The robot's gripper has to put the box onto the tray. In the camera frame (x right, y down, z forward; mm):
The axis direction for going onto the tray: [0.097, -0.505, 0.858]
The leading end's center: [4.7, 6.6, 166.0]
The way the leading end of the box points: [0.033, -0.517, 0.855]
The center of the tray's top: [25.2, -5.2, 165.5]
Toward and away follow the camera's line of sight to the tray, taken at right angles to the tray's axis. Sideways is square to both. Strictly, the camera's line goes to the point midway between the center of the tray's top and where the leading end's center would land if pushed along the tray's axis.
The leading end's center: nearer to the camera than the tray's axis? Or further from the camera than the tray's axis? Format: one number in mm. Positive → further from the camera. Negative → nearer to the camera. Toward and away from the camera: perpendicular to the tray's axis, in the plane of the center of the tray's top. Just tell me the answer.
10
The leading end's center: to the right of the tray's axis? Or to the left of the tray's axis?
Left
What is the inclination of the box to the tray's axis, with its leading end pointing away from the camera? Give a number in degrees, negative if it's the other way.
-1
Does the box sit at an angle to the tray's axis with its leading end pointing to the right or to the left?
Left
